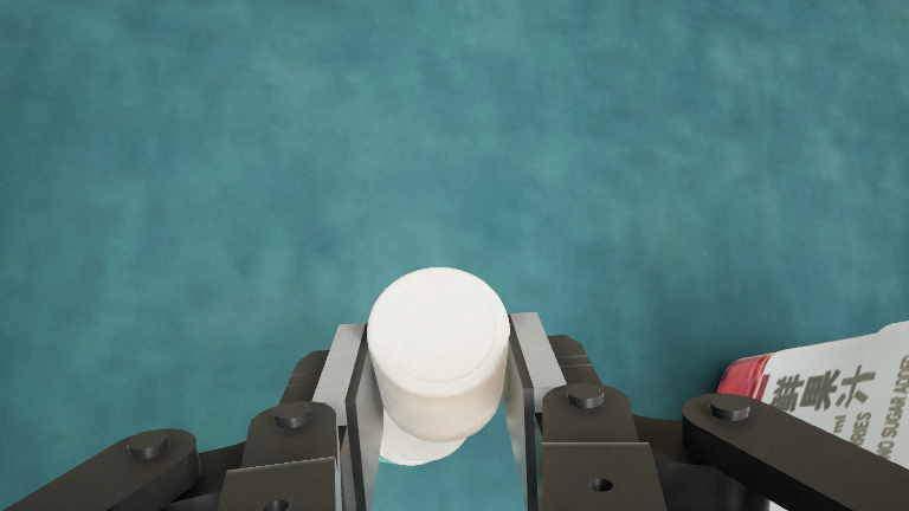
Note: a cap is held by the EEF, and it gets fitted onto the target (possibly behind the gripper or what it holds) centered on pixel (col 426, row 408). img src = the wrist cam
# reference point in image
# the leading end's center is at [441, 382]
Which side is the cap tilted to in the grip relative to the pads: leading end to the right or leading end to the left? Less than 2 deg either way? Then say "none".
none

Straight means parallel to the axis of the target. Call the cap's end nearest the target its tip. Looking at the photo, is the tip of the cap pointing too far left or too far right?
It's pointing too far right.

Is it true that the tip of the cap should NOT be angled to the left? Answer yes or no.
no

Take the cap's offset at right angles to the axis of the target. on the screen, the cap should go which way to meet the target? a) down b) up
a

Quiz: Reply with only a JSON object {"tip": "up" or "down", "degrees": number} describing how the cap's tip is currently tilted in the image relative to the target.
{"tip": "down", "degrees": 17}
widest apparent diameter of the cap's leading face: 124 px
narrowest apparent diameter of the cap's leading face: 116 px
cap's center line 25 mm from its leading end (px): [438, 330]
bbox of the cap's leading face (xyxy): [379, 326, 502, 442]
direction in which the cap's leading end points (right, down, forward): [0.01, 0.51, 0.86]

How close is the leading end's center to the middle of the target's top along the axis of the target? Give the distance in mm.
Unclear when looking along the axis: roughly 5 to 24 mm. A look from the side would settle it.
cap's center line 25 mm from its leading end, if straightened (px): [477, 372]
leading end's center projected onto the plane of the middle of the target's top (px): [427, 386]
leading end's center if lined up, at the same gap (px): [440, 406]
